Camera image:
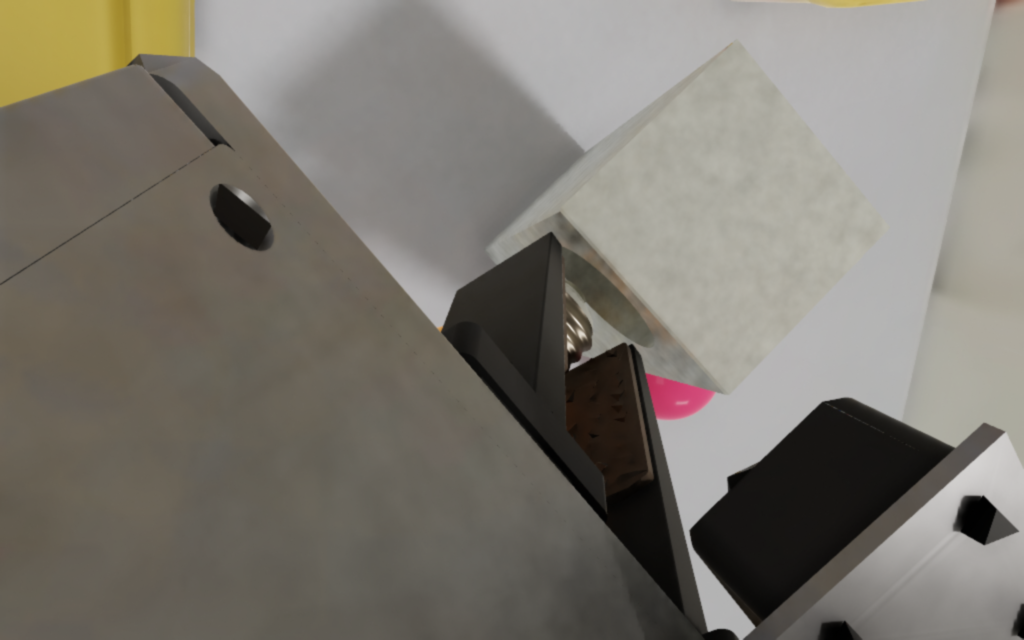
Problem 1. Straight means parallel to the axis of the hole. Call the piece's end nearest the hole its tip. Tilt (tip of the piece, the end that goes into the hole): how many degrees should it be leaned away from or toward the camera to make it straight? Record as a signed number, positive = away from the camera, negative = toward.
-7°
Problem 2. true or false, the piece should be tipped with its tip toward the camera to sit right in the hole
true
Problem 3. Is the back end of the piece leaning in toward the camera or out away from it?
toward
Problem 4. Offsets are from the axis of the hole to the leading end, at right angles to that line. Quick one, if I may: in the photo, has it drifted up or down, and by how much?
Up, 6 mm
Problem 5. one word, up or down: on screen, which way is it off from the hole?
up
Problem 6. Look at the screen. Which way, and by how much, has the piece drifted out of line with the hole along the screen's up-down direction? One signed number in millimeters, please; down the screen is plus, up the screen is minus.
-6 mm
